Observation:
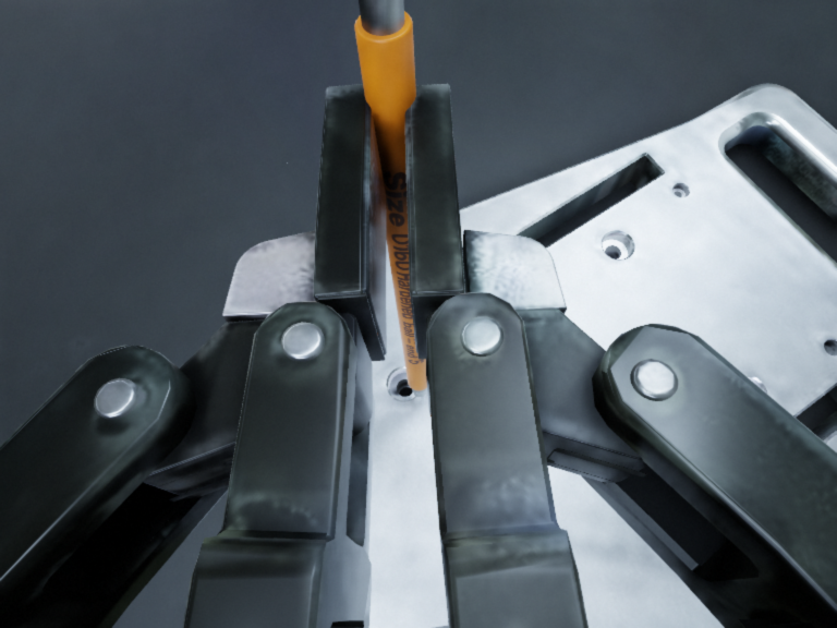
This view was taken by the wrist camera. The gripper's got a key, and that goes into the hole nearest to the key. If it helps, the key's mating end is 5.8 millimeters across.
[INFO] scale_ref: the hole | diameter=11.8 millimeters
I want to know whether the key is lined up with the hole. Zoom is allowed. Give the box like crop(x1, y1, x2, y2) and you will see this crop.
crop(370, 350, 480, 460)
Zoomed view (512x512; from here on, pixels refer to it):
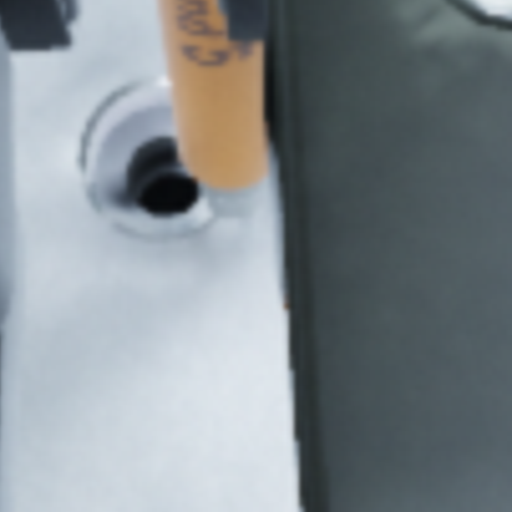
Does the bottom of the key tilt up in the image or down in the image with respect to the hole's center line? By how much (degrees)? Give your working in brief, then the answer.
Bottom at [236, 195]
30 mm back along its center line: [219, 38]
If it were straight, that would be at [223, 98]
The difference has a component of 61.4 px up in the image
At about 14.78 px/mm, that's 61.4 / 14.78 = 4.2 mm
Its top leans asin(4.2 / 30) = 8° that way, so its bottom points down in the image
=> Down, 8°
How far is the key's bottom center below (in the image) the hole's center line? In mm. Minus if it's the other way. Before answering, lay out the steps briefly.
Bottom at [236, 195], hole at [161, 158]
Gap along the axis ≈ 3.1 mm
Pushed straight in, it lands at [237, 203]
Its miss has a component of 45.8 px down in the image
Scale that way ≈ 12.7 px/mm
Offset = 45.8 / 12.7 = 3.6 mm
=> +3.6
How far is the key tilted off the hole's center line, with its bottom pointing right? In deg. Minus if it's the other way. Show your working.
Bottom at [236, 195]
30 mm back along its center line: [219, 38]
If it were straight, that would be at [223, 98]
The difference has a component of 4.9 px left
At about 15.22 px/mm, that's 4.9 / 15.22 = 0.3 mm
Its top leans asin(0.3 / 30) = 1° that way, so its bottom points right
=> +1
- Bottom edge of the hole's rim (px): [161, 234]
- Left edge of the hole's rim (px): [85, 158]
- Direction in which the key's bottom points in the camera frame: [0.04, 0.47, 0.88]
